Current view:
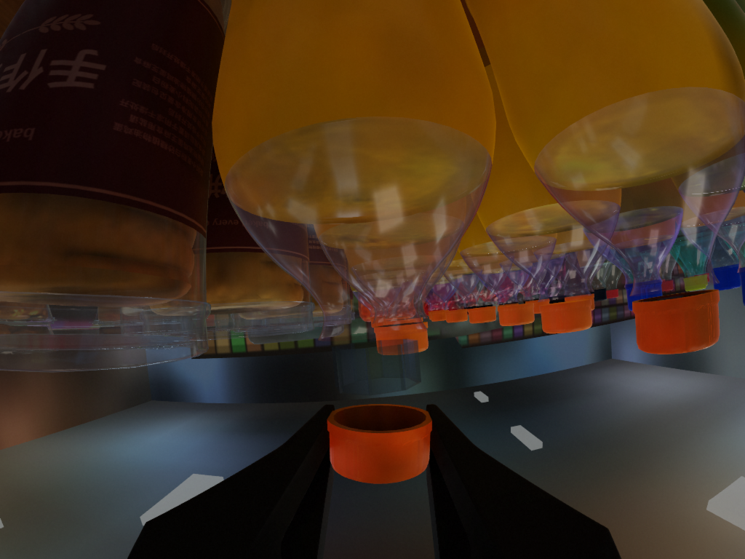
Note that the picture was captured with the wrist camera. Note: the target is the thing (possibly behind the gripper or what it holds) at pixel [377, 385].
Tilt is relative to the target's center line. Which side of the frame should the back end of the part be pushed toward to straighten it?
Right
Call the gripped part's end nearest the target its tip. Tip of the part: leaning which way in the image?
Right
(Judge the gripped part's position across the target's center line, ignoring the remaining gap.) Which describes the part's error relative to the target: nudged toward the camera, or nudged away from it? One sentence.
It's nudged toward the camera.
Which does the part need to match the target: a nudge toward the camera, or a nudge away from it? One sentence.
It needs a nudge away from the camera.
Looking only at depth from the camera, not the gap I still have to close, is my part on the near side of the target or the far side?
It's on the near side.
